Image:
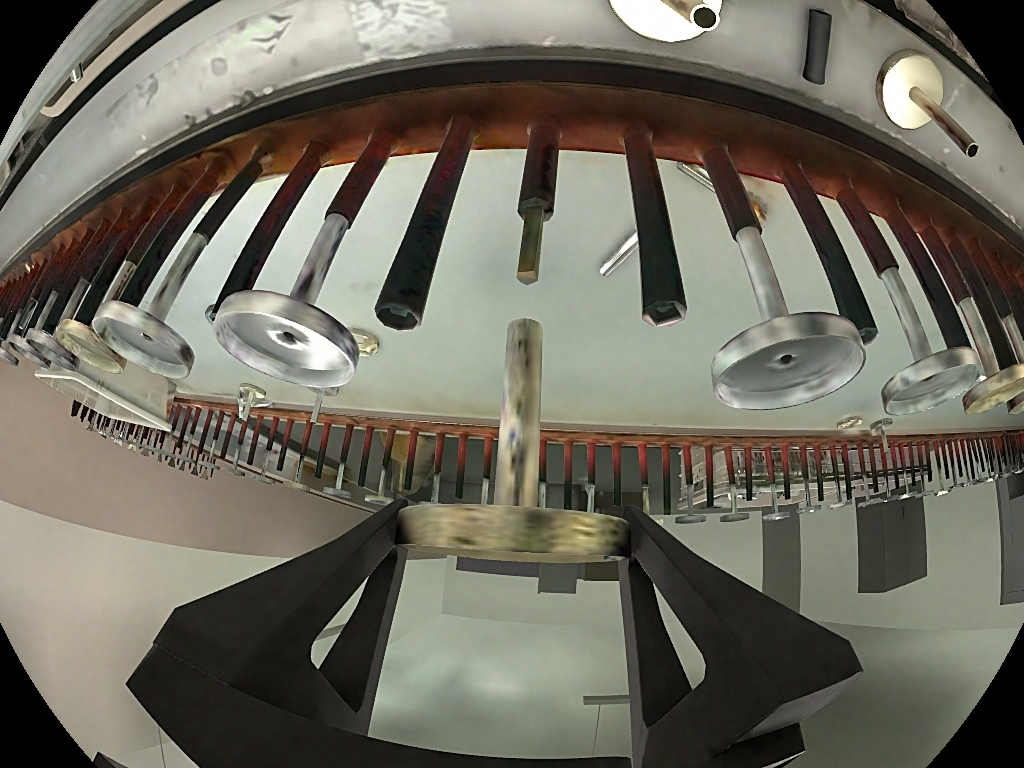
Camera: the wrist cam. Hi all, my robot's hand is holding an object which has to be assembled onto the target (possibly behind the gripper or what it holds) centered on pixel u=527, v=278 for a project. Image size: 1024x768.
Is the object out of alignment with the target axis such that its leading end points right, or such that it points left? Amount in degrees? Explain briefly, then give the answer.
Leading end at (525, 329)
50 mm back along its center line: (517, 468)
If it were straight, that would be at (514, 471)
The difference has a component of 3.2 px right
At about 3.37 px/mm, that's 3.2 / 3.37 = 0.9 mm
Its back end leans asin(0.9 / 50) = 1° that way, so its leading end points left
Answer: 1° left
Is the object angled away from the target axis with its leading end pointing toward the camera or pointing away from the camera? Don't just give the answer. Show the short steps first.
Leading end at (525, 329)
50 mm back along its center line: (517, 468)
If it were straight, that would be at (514, 471)
The difference has a component of 2.1 px toward the camera
At about 0.67 px/mm, that's 2.1 / 0.67 = 3.1 mm
Its back end leans asin(3.1 / 50) = 4° that way, so its leading end points away from the camera
Answer: Away
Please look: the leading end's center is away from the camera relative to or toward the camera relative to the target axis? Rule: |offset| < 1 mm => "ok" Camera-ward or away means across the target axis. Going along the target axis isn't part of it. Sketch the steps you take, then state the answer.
Leading end at (525, 329), target at (527, 278)
Gap along the axis ≈ 21.5 mm
Pushed straight on, it lands at (528, 281)
Its miss has a component of 3.0 px away from the camera
Scale that way ≈ 1.67 px/mm
Offset = 3.0 / 1.67 = 1.8 mm
Answer: Away
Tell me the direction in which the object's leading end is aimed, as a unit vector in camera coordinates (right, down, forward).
[0.06, -0.88, 0.47]
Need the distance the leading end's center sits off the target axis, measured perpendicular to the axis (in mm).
1.9
